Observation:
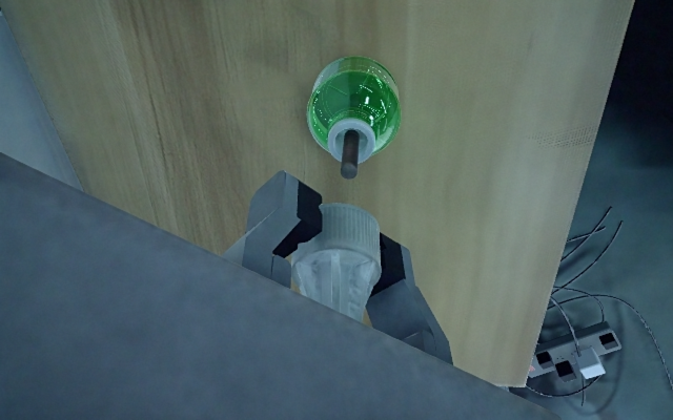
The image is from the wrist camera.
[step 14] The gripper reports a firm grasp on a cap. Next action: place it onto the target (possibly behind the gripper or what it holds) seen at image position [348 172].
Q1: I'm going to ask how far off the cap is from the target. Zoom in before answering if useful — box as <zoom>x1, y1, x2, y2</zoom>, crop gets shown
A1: <zoom>220, 100, 440, 320</zoom>
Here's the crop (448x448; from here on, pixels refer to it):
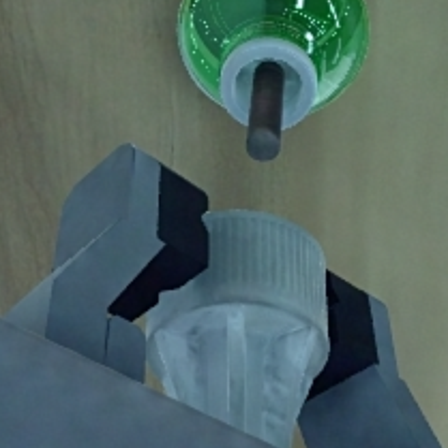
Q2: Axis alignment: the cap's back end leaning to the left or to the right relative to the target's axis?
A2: Right
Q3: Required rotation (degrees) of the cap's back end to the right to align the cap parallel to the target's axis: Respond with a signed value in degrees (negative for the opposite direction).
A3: -5
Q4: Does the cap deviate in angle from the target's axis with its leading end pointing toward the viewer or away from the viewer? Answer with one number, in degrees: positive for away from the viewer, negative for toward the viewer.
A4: -12
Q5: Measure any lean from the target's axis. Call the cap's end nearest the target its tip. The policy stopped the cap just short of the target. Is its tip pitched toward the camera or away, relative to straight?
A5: Its tip is pitched toward the camera.
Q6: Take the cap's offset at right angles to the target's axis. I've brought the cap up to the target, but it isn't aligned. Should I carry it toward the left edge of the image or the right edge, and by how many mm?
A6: The right edge, 2.6 mm
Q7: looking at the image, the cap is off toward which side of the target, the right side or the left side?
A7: the left side
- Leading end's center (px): [236, 267]
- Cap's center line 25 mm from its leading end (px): [237, 400]
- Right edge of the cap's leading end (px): [324, 269]
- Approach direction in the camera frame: [0.07, -0.58, 0.81]
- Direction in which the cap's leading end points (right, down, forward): [-0.01, -0.74, 0.67]
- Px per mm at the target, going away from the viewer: 4.4
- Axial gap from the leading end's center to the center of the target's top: 37.8 mm
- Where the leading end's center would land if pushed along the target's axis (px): [249, 147]
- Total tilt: 13°
